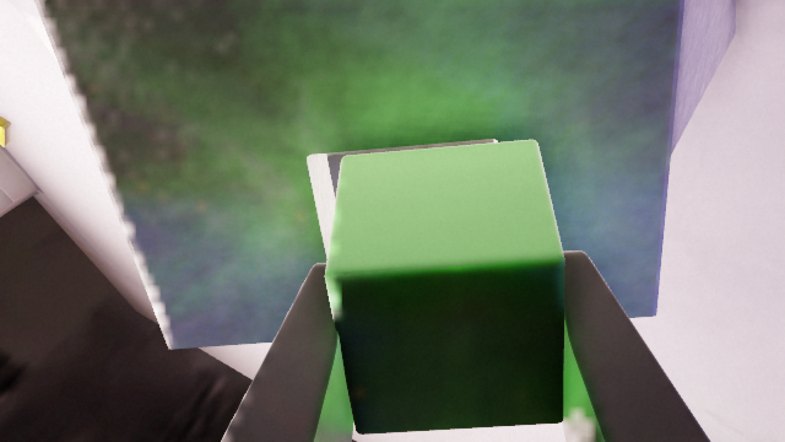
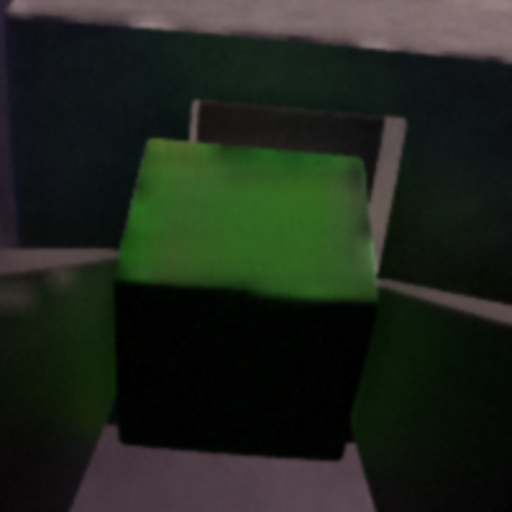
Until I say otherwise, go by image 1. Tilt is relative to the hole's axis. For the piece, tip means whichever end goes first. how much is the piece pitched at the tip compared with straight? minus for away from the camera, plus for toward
-2°

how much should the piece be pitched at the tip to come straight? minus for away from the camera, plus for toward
+2°

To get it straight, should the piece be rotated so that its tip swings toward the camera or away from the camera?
Toward the camera

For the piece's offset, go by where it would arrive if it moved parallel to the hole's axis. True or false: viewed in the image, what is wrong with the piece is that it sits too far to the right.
True

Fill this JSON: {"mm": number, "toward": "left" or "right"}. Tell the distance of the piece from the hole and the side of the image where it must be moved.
{"mm": 5, "toward": "left"}

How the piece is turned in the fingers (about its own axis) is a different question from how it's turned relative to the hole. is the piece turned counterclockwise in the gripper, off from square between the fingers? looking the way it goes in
yes

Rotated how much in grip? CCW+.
+2°

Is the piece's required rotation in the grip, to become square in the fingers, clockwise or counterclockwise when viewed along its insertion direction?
Clockwise

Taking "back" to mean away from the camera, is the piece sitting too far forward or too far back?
too far forward

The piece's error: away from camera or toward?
Toward the camera.

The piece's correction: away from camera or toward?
Away from the camera.
